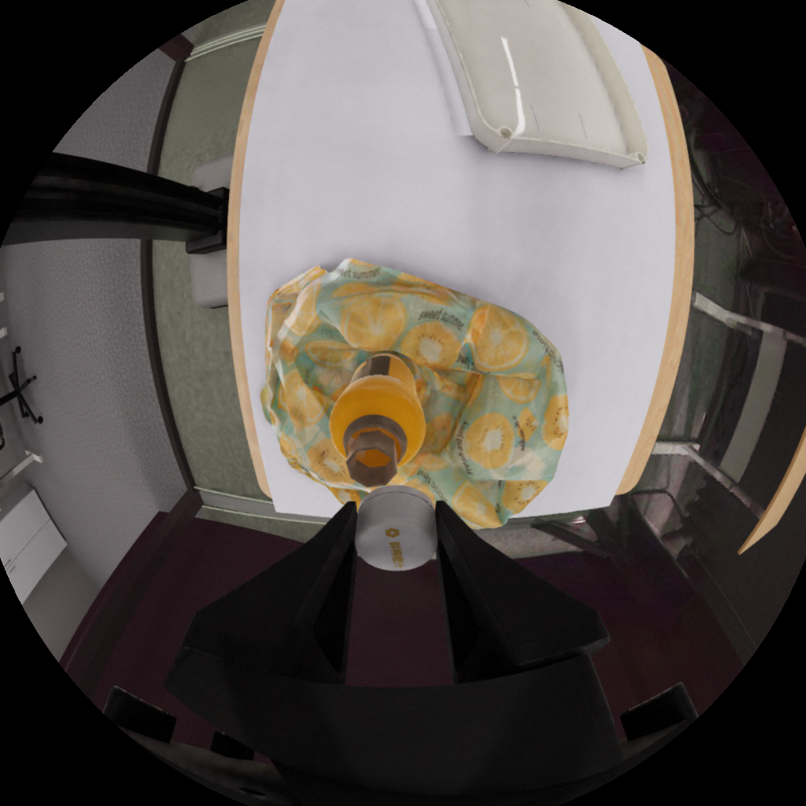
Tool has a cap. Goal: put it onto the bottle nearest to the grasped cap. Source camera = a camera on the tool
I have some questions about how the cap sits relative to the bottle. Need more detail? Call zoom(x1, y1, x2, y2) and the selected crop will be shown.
zoom(300, 410, 460, 570)
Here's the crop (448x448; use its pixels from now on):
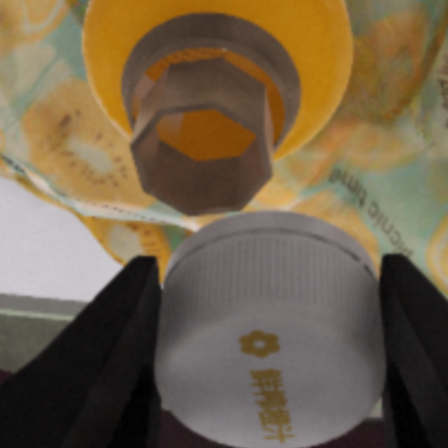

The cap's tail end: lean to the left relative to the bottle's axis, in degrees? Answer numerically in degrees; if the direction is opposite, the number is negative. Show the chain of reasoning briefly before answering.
Leading end at [271, 289]
10 mm back along its center line: [270, 340]
If it were straight, that would be at [270, 339]
The difference has a component of 0.2 px to the left
At about 7.36 px/mm, that's 0.2 / 7.36 = 0.0 mm
Its tail end leans asin(0.0 / 10) = 0° that way
=> 0

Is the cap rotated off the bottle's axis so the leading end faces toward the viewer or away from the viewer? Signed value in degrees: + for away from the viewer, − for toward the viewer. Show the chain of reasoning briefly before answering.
If it were straight, the cap would be seen about 44° from end-on
It's seen about 45° from end-on
Its tail end leans 45 - 44 = 1° away from the viewer, so its leading end points toward the viewer
=> -1

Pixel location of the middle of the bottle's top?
[201, 161]

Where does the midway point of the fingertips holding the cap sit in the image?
[270, 289]

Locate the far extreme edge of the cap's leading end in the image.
[263, 357]

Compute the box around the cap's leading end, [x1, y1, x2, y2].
[164, 208, 378, 357]

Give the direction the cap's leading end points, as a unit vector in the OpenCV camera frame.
[-0.01, -0.40, 0.92]

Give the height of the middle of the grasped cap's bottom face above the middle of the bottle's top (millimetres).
32.1

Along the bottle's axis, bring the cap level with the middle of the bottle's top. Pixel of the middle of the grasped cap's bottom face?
[272, 163]

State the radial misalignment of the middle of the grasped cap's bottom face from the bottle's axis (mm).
12.6
